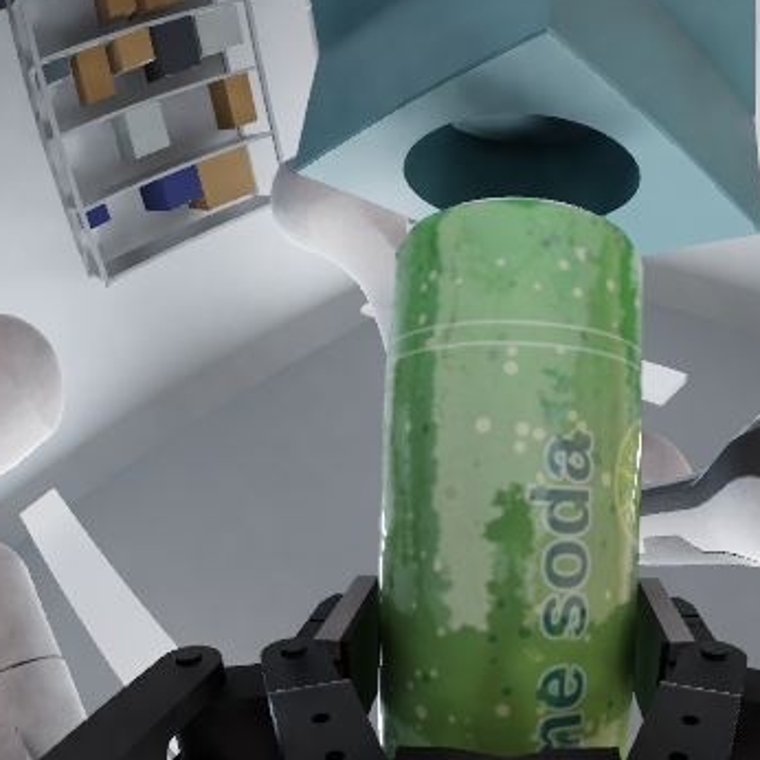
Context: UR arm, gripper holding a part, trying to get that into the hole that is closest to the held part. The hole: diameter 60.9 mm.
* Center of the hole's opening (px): x=521, y=178
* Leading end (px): x=519, y=241
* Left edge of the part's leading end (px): x=412, y=239
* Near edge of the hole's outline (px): x=525, y=113
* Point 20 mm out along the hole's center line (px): x=517, y=247
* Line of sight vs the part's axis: 66.3 degrees
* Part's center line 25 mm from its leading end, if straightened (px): x=513, y=343
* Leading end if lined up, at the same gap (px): x=516, y=259
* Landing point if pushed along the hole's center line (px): x=524, y=156

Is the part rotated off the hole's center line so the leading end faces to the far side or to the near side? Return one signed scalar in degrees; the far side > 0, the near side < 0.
-0.3

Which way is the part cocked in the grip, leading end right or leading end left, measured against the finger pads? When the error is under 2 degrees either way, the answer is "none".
none

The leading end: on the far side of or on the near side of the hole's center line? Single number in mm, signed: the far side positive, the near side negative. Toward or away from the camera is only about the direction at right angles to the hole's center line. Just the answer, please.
-11.5

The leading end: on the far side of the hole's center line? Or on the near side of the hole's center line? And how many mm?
Near side, 11.5 mm

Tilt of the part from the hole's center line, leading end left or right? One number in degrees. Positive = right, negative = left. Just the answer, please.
-0.8

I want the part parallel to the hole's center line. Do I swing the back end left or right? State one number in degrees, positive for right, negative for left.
-0.8
